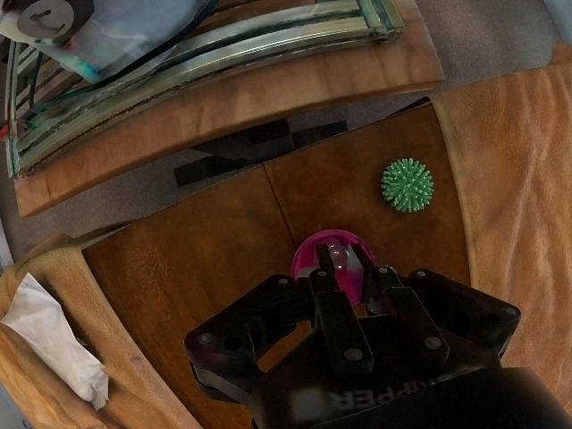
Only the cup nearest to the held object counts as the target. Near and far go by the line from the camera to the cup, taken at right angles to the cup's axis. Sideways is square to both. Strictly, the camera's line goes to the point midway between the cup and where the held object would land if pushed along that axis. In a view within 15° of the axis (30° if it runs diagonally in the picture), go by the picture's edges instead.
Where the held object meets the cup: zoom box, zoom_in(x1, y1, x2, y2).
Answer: zoom_in(220, 140, 420, 340)
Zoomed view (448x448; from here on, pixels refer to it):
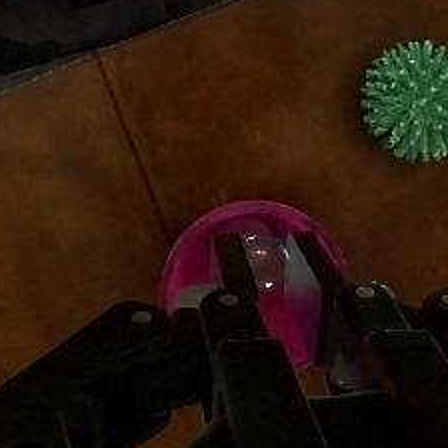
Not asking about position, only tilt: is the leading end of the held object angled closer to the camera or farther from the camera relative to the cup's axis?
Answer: Closer
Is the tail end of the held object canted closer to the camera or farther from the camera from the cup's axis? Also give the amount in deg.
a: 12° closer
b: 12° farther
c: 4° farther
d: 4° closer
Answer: b
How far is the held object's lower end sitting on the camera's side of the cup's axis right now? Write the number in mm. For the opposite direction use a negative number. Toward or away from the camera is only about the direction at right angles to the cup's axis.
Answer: +14.2
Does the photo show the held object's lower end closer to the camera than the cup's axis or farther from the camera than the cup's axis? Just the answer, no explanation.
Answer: Closer
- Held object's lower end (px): (259, 258)
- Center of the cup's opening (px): (256, 300)
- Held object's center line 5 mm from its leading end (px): (262, 267)
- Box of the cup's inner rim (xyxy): [167, 212, 342, 378]
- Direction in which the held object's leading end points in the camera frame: [-0.01, -0.34, 0.94]
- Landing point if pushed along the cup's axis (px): (255, 251)
